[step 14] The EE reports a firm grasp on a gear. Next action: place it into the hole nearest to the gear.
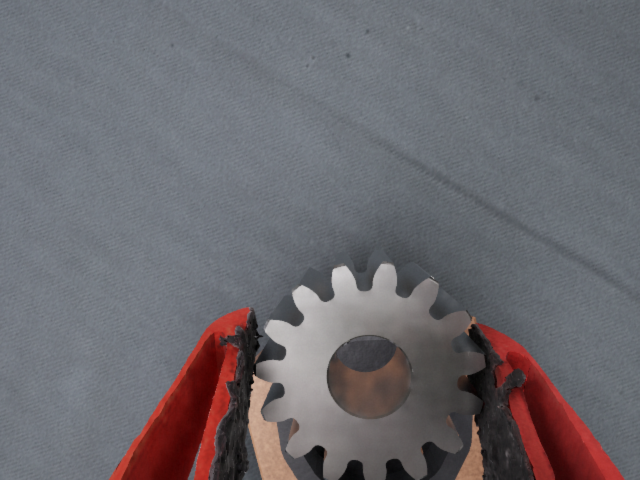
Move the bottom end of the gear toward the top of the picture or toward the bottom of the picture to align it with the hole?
down

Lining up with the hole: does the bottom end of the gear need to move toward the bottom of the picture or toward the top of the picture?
down

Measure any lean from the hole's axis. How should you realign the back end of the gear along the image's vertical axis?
Tilt it up

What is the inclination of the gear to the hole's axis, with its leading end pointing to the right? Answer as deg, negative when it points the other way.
+1

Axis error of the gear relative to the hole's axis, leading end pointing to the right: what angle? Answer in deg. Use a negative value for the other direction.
+1
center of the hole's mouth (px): [374, 419]
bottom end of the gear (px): [364, 339]
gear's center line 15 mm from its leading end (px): [367, 359]
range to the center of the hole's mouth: 14.9 cm
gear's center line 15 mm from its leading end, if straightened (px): [369, 352]
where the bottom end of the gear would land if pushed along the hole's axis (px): [359, 325]
